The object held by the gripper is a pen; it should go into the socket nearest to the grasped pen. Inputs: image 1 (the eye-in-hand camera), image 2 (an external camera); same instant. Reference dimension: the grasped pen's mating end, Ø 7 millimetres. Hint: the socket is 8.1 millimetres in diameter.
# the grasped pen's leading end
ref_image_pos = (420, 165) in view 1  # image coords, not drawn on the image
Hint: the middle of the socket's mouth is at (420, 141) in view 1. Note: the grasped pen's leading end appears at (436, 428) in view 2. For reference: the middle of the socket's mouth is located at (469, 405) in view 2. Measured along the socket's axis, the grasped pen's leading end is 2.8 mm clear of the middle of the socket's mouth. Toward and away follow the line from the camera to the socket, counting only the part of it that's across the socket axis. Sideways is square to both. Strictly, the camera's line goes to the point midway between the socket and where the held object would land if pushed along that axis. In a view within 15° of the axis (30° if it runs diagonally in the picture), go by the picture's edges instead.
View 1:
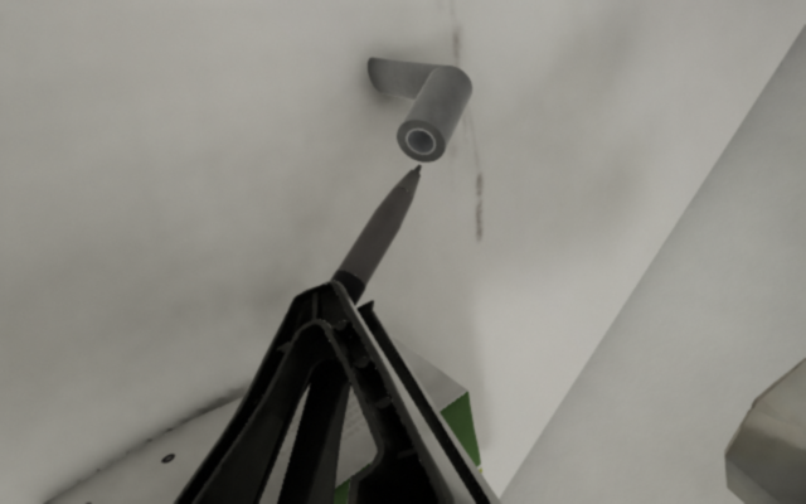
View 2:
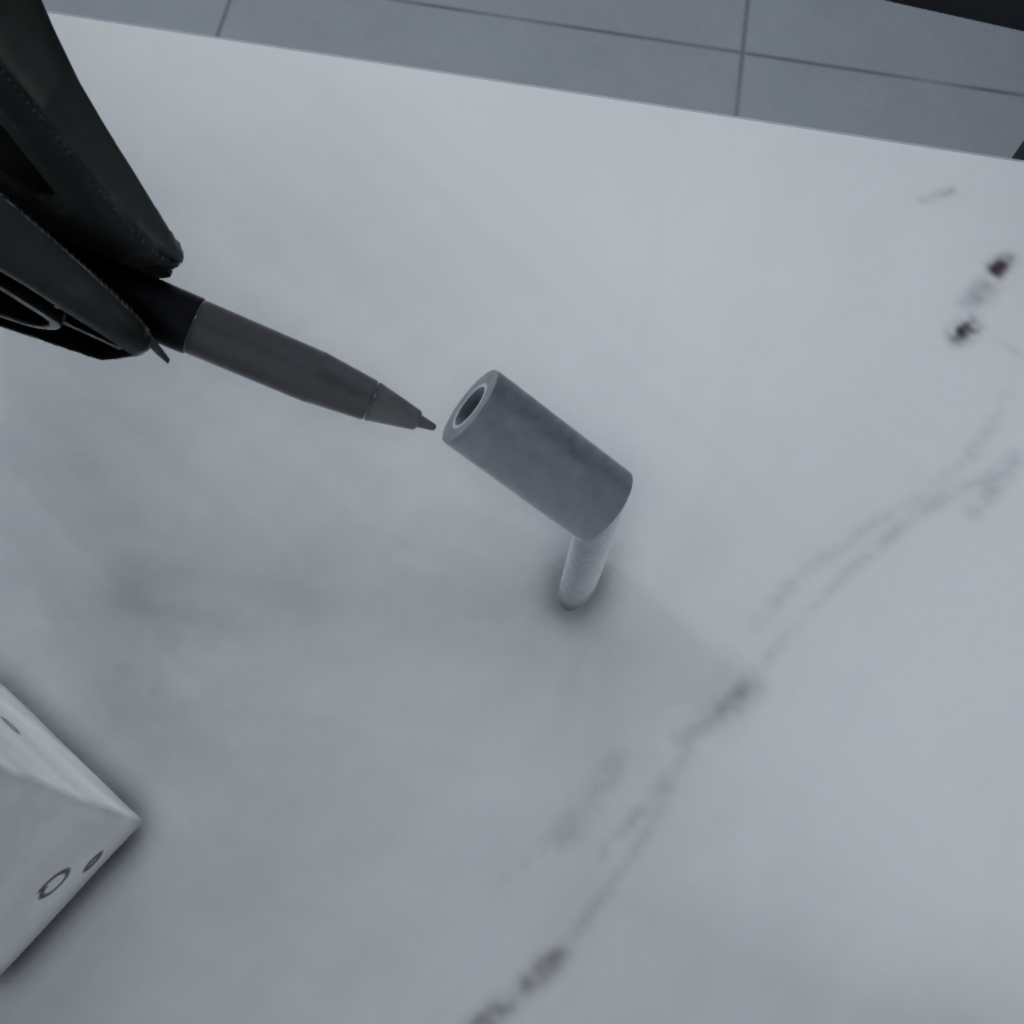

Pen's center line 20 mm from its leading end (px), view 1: (389, 215)
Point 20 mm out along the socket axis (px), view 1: (398, 183)
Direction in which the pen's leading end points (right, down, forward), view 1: [0.46, -0.80, 0.40]
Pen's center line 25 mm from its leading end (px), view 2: (298, 370)
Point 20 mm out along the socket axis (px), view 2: (376, 336)
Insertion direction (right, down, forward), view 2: [0.77, 0.55, 0.34]
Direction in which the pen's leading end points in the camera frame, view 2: [0.91, 0.37, 0.18]
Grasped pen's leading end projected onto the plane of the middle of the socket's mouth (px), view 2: (448, 437)
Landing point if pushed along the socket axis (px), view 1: (423, 159)
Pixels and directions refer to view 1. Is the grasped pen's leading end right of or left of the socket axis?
Right
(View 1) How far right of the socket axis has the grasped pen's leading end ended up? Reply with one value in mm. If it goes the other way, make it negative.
3.2
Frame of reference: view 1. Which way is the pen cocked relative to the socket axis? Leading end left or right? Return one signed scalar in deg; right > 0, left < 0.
4
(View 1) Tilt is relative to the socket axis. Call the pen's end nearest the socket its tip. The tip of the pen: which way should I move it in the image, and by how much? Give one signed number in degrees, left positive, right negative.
4°
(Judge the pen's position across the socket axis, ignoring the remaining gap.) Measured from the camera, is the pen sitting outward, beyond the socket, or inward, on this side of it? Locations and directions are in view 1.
Outward
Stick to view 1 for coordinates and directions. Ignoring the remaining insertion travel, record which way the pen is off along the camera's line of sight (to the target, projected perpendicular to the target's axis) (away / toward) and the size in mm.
Away, 5.8 mm
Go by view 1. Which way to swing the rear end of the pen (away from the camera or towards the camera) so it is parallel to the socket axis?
Towards
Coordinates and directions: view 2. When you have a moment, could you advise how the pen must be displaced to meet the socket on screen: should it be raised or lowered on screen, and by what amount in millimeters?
Raised, 6.5 mm
